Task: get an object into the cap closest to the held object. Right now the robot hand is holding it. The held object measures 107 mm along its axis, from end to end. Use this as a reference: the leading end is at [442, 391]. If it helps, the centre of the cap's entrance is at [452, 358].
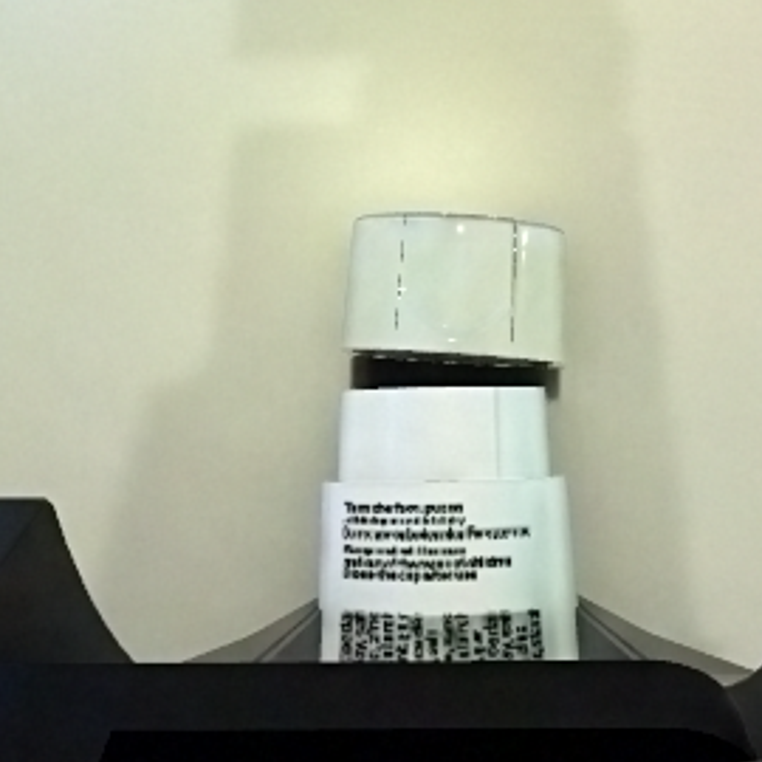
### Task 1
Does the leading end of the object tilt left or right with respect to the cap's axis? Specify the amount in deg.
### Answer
4.7 degrees left

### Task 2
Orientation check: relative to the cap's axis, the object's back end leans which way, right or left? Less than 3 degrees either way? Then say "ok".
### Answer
right

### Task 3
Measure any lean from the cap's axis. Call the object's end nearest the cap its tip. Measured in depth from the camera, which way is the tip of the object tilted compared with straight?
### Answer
Away from the camera

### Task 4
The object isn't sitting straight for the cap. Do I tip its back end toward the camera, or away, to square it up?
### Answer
Away

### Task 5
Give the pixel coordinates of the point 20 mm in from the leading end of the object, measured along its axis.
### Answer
[445, 506]

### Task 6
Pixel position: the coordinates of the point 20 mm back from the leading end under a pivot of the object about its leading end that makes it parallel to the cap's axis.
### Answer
[437, 505]

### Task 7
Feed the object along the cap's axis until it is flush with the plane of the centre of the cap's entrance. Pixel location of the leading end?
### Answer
[444, 356]
